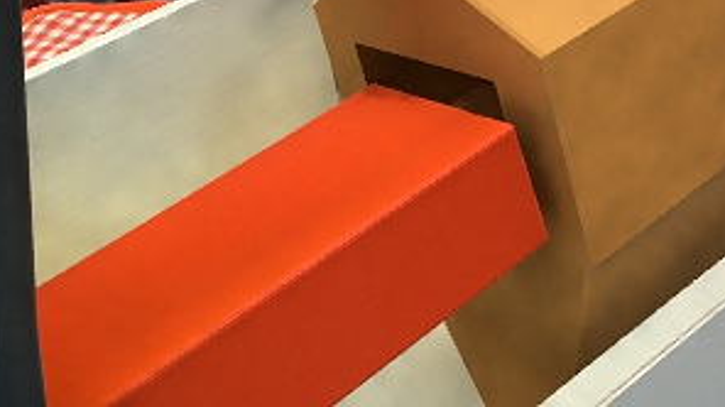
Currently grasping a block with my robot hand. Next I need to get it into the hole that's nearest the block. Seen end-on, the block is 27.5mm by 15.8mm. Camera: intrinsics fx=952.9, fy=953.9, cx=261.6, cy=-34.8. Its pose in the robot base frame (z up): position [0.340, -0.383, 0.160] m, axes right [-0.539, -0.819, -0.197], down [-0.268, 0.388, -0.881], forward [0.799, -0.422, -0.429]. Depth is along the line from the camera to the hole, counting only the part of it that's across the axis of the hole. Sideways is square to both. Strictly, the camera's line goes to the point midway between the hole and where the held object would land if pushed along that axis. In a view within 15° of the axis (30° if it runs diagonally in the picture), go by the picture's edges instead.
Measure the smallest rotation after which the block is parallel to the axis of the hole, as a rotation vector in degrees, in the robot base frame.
[2, 0, 0]
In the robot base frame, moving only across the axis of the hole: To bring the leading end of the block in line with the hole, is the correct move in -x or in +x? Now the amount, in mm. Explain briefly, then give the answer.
Move down in the image ≈ -5.3 mm, along [-0.69, 0.00, -0.72]
Move away from the camera ≈ 5.8 mm, along [0.72, 0.00, -0.69]
x: -5.3 × -0.69 + 5.8 × 0.72 = 7.8 mm
Answer: +x, 7.8 mm
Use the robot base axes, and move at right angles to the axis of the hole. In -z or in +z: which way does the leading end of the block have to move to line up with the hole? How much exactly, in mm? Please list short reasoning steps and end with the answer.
Move down in the image ≈ -5.3 mm, along [-0.69, 0.00, -0.72]
Move away from the camera ≈ 5.8 mm, along [0.72, 0.00, -0.69]
z: -5.3 × -0.72 + 5.8 × -0.69 = -0.2 mm
Answer: -z, 0.2 mm
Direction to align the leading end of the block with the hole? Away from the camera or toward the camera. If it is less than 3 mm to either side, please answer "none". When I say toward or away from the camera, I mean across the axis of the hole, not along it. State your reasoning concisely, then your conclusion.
Leading end at (455, 154), hole at (433, 117)
Gap along the axis ≈ 3.6 mm
Pushed straight in, it lands at (475, 141)
Its miss has a component of 22.4 px toward the camera
Scale that way ≈ 3.85 px/mm
Offset = 22.4 / 3.85 = 5.8 mm
Answer: Away
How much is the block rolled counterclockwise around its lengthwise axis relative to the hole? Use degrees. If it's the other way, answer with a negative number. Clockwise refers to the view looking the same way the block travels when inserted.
2
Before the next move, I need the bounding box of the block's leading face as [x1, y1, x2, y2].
[373, 80, 552, 241]
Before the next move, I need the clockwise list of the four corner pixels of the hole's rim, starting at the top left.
(353, 42), (494, 81), (527, 206), (385, 146)
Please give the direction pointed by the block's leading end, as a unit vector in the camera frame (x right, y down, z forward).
[0.81, -0.41, 0.41]
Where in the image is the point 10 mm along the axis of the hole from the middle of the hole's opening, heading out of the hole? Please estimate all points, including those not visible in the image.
(376, 152)
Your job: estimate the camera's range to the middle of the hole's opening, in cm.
13.2 cm
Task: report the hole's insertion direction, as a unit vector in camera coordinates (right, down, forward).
[0.82, -0.39, 0.42]
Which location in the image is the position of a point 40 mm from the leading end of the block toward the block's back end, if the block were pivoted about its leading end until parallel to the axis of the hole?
(185, 328)
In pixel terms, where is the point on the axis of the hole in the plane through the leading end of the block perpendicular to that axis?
(413, 130)
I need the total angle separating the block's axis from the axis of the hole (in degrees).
2°
